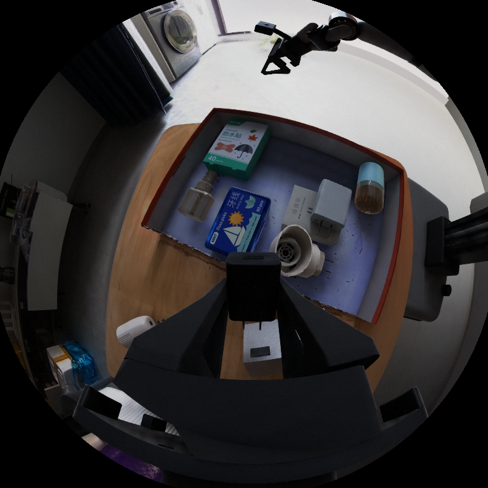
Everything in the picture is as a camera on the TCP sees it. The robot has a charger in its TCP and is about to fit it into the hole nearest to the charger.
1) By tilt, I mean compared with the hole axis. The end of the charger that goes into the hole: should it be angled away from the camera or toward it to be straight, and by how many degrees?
Away from the camera, 3°
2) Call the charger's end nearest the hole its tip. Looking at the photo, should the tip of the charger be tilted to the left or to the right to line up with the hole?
To the right.
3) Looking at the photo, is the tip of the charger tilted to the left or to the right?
To the left.
